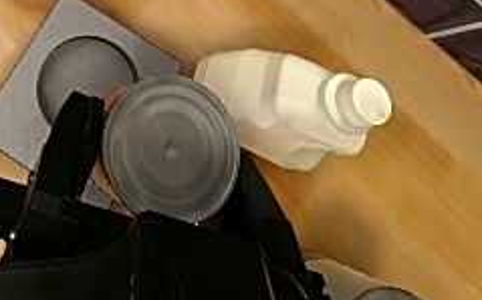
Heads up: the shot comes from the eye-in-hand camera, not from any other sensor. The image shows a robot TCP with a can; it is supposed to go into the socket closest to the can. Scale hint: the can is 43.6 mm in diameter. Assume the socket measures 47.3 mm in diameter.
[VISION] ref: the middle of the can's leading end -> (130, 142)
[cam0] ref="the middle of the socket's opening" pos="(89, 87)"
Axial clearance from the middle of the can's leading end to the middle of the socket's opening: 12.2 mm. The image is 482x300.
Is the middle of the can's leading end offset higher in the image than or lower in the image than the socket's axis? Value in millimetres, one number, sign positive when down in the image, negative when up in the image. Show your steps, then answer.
Leading end at (130, 142), socket at (89, 87)
Gap along the axis ≈ 12.2 mm
Pushed straight in, it lands at (124, 141)
Its miss has a component of 53.7 px down in the image
Scale that way ≈ 2.37 px/mm
Offset = 53.7 / 2.37 = 22.7 mm
=> 22.7
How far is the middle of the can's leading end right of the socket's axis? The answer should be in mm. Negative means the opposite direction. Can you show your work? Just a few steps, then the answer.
Leading end at (130, 142), socket at (89, 87)
Gap along the axis ≈ 12.2 mm
Pushed straight in, it lands at (124, 141)
Its miss has a component of 35.5 px right
Scale that way ≈ 2.21 px/mm
Offset = 35.5 / 2.21 = 16.1 mm
=> 16.1
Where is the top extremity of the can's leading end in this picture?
(129, 88)
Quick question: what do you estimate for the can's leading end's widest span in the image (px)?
113 px
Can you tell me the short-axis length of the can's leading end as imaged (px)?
101 px
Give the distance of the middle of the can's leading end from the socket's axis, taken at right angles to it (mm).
27.8 mm
